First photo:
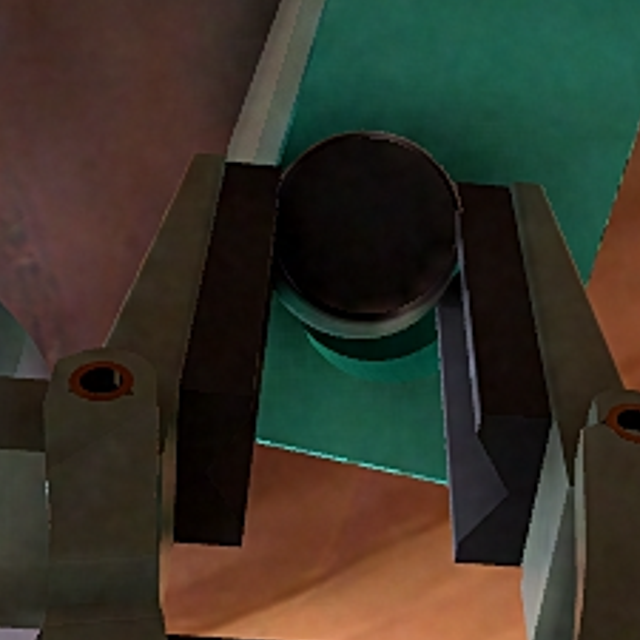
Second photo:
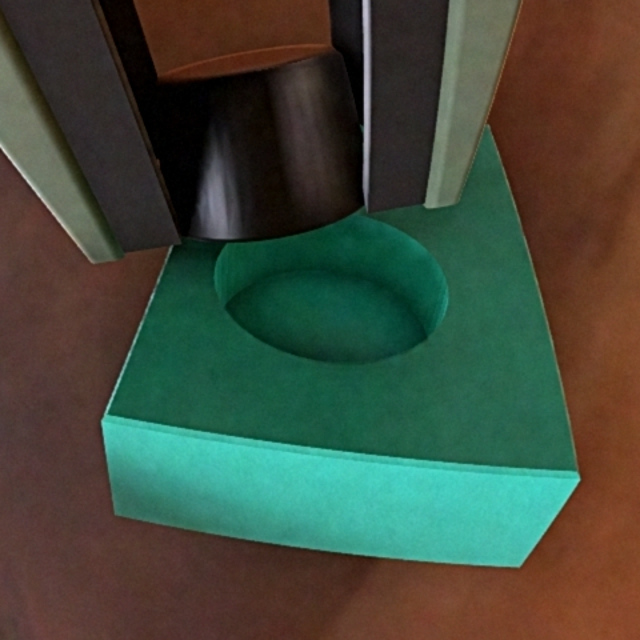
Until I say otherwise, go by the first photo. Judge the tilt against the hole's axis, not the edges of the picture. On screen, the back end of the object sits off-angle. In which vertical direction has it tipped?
Up
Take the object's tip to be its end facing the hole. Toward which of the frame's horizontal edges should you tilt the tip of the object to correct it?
Toward the top edge
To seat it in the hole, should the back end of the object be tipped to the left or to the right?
right
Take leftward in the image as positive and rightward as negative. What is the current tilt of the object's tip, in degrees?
-9°
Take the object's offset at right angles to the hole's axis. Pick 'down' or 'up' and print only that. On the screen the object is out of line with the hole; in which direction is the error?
up
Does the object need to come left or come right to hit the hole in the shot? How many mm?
Right, 7.5 mm
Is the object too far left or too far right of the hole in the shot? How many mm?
Left, 7.5 mm
